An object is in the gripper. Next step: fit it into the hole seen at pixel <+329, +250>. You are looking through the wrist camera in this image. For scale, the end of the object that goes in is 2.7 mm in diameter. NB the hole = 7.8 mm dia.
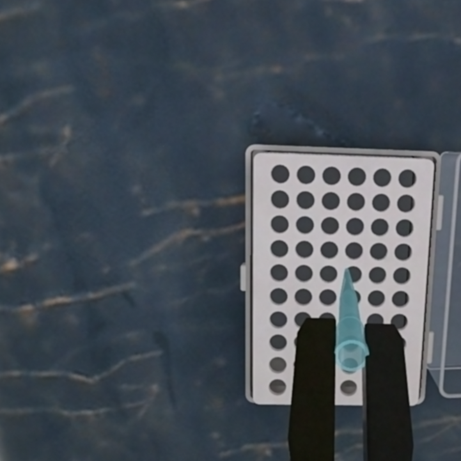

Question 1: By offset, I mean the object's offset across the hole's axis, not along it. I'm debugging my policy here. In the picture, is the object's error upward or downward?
Downward

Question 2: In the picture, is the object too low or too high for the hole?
It's too low in the picture.

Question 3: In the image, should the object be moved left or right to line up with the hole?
Left

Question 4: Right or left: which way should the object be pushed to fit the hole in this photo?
It should be pushed to the left.

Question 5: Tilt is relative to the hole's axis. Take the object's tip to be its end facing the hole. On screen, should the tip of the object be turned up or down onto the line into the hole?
down
